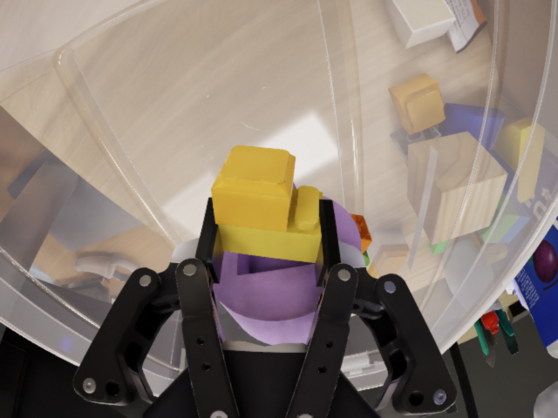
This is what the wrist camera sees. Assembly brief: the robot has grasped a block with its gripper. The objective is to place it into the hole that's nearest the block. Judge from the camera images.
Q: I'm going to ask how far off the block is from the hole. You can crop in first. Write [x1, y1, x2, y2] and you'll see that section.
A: [140, 130, 370, 360]
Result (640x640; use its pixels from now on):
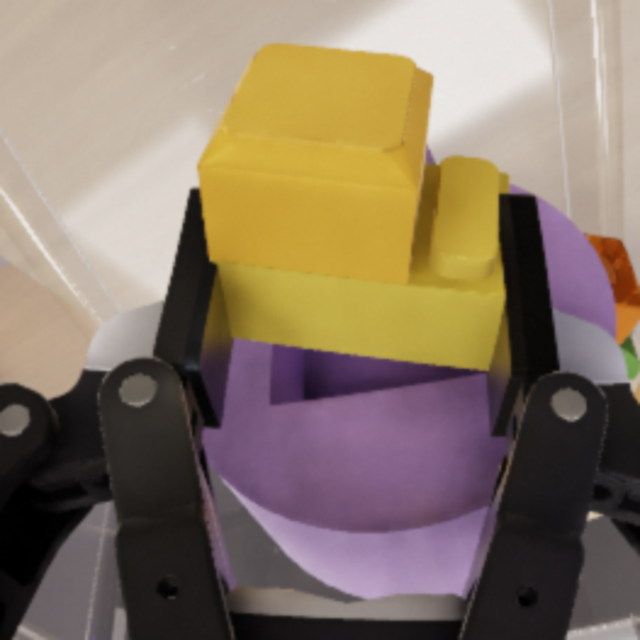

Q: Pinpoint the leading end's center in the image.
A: (366, 290)

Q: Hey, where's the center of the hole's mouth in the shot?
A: (387, 320)

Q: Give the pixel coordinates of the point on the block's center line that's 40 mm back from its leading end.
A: (376, 111)

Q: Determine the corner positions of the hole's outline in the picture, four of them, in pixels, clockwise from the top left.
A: (275, 278), (494, 240), (519, 367), (269, 405)

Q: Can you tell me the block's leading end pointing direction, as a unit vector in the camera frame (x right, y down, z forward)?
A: [-0.06, 0.75, 0.66]

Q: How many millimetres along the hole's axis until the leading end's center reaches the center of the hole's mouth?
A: 19 mm

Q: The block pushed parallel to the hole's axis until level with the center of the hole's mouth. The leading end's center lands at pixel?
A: (385, 346)

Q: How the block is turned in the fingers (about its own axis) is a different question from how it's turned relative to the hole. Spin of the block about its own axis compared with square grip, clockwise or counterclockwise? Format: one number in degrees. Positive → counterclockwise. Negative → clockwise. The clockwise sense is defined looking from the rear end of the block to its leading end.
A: -6.3

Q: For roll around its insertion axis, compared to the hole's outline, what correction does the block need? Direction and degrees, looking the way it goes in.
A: Counterclockwise 9.6°

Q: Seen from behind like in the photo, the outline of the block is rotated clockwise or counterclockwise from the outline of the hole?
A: clockwise

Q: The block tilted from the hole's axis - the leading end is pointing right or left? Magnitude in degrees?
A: left, 14.9°

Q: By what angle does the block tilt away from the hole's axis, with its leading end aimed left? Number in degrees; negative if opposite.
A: 14.9

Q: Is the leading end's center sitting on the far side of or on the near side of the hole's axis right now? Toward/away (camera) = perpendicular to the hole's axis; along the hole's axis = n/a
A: near side

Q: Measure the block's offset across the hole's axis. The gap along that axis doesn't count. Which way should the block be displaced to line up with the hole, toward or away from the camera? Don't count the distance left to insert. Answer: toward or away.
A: away

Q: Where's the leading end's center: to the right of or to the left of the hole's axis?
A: left

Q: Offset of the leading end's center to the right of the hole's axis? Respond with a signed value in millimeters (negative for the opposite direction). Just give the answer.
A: -2
